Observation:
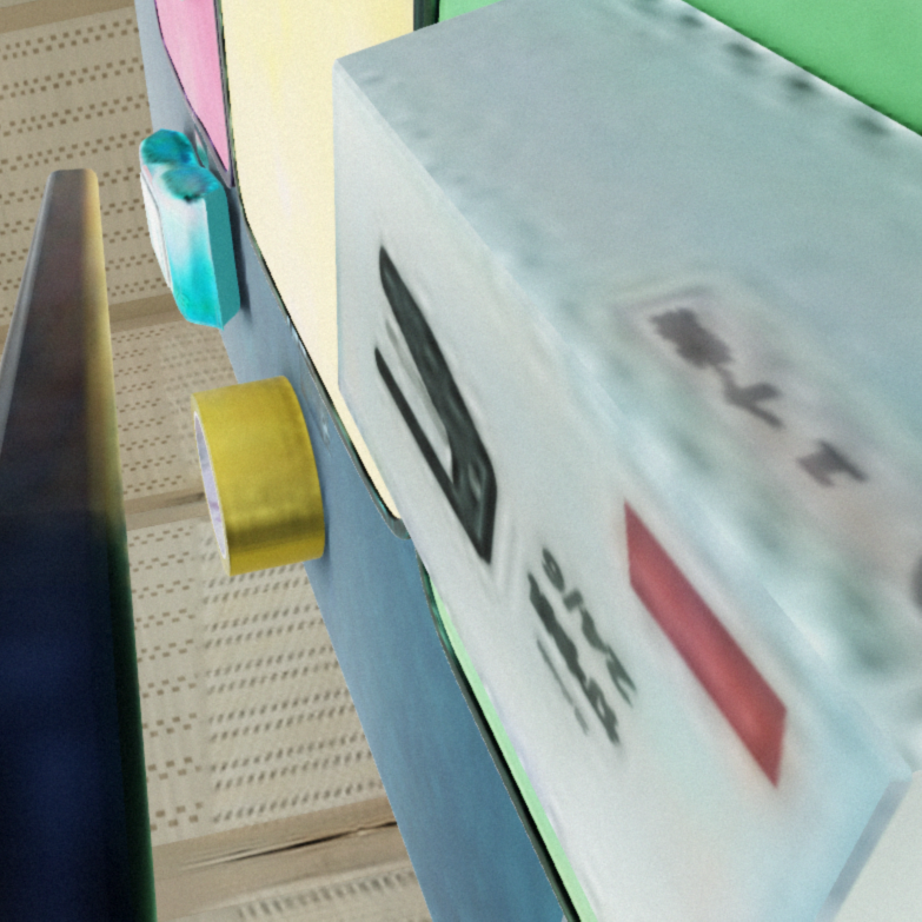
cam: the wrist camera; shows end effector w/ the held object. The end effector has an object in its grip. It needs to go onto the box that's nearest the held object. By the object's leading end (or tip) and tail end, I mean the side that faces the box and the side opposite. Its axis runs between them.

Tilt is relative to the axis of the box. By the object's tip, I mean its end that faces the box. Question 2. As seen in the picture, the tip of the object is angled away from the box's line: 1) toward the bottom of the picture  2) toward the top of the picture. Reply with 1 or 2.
1
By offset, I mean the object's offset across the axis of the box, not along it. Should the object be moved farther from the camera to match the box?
No
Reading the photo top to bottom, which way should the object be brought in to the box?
Toward the top
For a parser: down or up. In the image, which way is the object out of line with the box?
down
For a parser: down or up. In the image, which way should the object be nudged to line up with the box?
up
